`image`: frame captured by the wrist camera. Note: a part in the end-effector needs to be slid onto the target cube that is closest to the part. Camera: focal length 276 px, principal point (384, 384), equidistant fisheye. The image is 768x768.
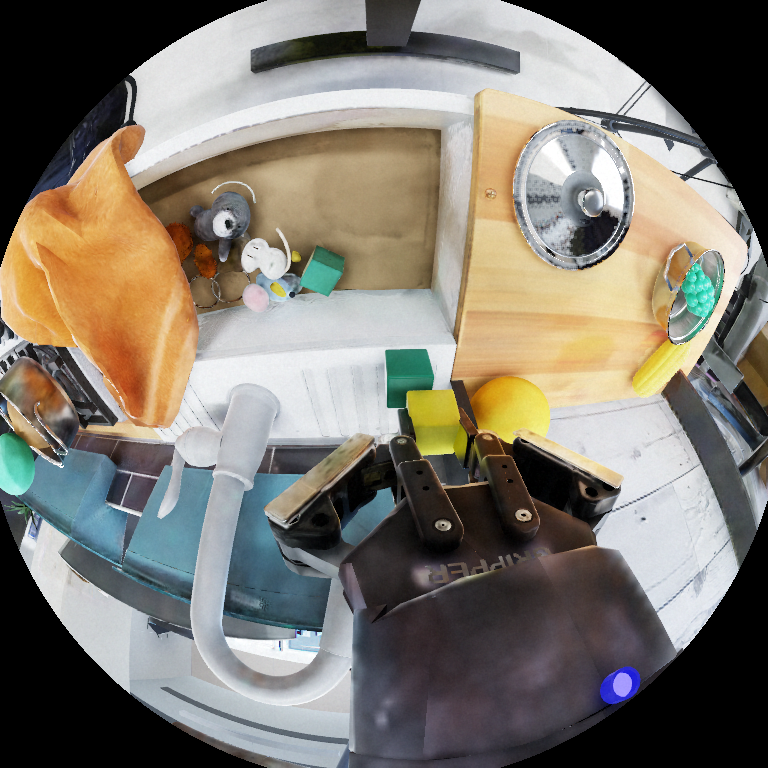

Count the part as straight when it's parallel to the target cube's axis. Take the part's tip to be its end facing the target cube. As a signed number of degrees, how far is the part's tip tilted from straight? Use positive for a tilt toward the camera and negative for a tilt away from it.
-4°
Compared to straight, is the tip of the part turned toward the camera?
No
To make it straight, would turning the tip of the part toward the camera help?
Yes
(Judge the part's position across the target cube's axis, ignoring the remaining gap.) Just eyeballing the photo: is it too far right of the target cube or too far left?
It's too far right.
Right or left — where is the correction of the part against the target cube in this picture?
Left
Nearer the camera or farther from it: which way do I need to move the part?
Nearer the camera.
